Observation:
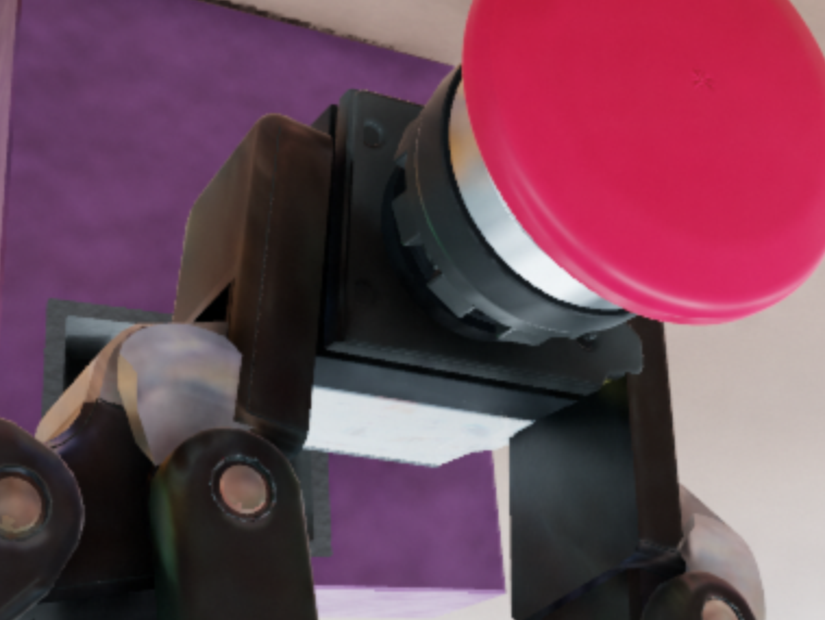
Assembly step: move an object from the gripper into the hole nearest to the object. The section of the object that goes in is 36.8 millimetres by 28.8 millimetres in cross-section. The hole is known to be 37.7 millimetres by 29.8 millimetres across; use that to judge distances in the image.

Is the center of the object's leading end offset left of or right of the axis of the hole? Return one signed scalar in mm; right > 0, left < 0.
4.5
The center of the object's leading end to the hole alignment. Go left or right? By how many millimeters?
Left, 4.5 mm
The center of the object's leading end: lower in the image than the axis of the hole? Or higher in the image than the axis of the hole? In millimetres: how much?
Higher, 3.7 mm
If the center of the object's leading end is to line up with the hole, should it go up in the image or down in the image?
Down
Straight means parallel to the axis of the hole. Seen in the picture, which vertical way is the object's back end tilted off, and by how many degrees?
Down, 3.6°
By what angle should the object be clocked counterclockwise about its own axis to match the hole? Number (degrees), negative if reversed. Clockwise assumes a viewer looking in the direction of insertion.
4.6
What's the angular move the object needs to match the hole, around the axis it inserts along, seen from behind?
4.6 degrees counterclockwise
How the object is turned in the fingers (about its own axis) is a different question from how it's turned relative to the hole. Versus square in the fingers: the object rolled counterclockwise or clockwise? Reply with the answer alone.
Counterclockwise
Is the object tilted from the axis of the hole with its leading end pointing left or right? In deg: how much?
Right, 4.5°
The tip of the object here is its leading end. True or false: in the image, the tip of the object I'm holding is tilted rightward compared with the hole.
True
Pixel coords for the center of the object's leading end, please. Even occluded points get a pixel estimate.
(324, 343)
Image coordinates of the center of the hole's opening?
(192, 429)
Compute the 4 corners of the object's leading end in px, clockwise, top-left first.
(216, 216), (436, 262), (431, 469), (194, 436)
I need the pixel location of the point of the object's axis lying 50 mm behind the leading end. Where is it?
(522, 206)
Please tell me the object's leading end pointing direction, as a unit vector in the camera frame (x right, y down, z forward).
[-0.48, 0.38, 0.79]
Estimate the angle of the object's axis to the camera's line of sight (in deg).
28.8°
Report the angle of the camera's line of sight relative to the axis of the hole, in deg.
28.3°
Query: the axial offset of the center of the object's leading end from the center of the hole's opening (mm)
30.6 mm
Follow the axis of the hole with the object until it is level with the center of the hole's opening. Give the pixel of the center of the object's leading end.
(223, 410)
